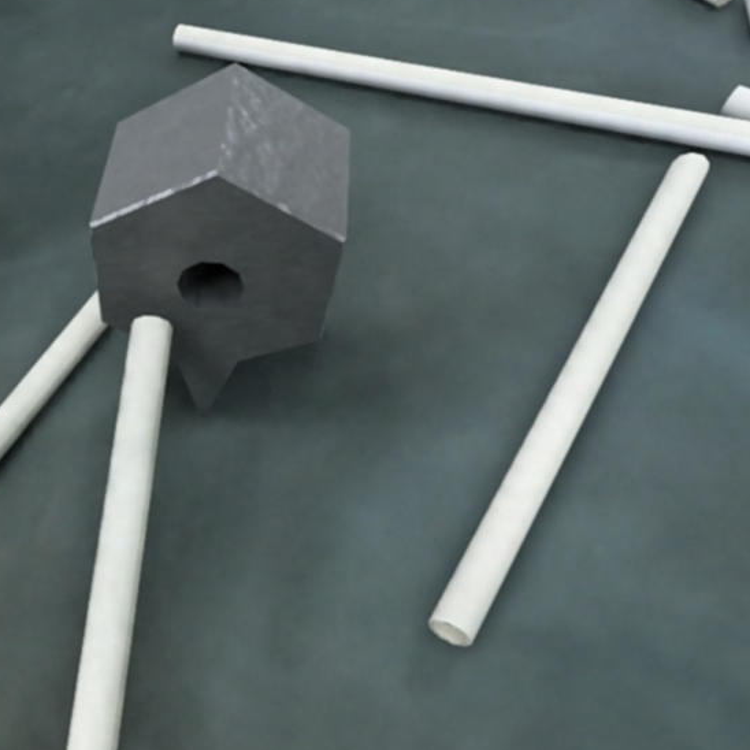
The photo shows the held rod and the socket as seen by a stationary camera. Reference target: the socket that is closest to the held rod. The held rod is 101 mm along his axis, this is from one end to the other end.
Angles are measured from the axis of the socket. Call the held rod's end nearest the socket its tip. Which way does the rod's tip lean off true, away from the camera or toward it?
Toward
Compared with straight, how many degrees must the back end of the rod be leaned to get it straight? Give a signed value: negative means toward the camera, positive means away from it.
-11.5°
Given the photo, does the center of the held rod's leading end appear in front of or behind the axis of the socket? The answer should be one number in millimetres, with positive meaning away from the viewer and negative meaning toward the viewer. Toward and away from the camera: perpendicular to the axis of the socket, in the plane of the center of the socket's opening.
5
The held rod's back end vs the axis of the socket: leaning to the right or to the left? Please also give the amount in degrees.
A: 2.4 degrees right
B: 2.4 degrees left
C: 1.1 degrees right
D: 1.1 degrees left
A
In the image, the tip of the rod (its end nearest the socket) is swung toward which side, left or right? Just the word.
left
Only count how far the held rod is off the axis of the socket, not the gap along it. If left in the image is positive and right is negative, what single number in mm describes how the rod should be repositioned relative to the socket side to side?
-6 mm
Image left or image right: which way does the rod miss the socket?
Image left
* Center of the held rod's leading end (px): [152, 326]
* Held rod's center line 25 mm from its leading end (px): [126, 508]
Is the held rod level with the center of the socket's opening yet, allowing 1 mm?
No
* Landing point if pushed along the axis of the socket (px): [156, 303]
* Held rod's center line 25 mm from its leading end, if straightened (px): [119, 491]
